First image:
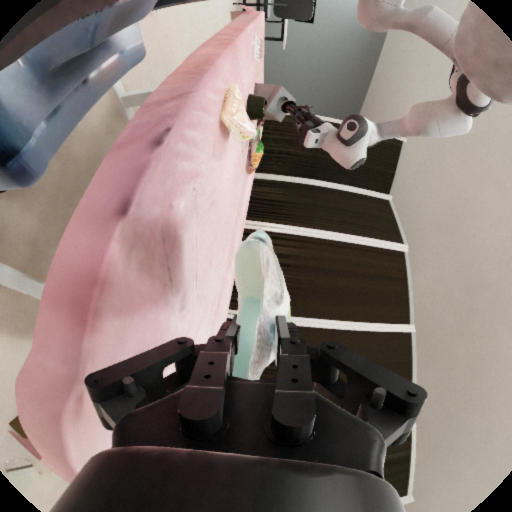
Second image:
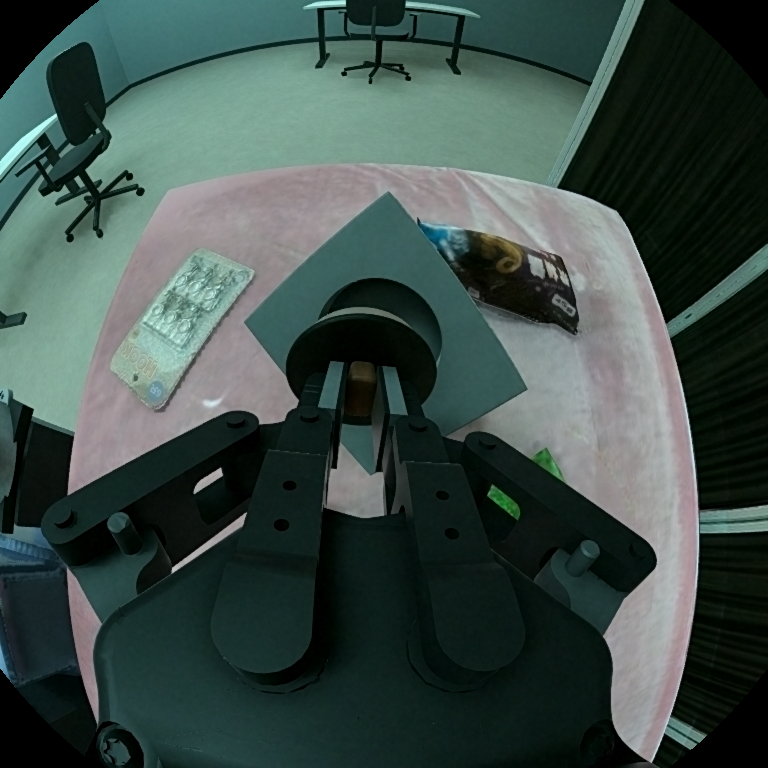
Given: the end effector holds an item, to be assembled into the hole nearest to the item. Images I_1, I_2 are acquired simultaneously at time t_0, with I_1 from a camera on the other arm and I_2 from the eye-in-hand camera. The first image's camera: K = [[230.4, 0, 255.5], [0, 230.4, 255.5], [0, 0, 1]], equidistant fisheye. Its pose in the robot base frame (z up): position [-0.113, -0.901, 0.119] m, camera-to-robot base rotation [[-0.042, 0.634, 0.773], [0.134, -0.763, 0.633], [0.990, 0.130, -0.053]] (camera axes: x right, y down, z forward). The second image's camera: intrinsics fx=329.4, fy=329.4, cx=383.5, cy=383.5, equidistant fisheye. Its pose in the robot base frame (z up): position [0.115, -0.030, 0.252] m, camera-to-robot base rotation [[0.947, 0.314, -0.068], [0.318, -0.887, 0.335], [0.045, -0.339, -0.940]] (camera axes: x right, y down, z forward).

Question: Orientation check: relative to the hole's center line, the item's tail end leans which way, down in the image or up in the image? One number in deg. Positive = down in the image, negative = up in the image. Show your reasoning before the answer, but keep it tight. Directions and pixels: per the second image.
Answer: Leading end at (361,357)
20 mm back along its center line: (360,392)
If it were straight, that would be at (348,374)
The difference has a component of 19.2 px down in the image
At about 2.46 px/mm, that's 19.2 / 2.46 = 7.8 mm
Its tail end leans asin(7.8 / 20) = 23° that way, so its leading end points up in the image
Answer: 23
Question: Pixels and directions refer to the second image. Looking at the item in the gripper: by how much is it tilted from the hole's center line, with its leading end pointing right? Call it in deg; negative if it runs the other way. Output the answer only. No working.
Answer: -11
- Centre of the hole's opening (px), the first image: (282,104)
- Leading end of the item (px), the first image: (287,105)
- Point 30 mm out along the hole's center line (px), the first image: (287,105)
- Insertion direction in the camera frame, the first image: [-0.61, -0.63, 0.48]
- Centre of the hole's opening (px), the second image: (376,343)
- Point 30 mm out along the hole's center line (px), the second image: (360,362)
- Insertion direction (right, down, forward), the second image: [0.19, -0.38, 0.91]
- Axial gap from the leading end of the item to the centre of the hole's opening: 26.5 mm
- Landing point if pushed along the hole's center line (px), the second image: (375,341)
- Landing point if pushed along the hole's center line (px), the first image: (282,103)
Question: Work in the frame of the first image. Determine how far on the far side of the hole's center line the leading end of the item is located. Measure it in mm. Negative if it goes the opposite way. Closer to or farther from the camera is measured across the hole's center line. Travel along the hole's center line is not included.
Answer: 0.7
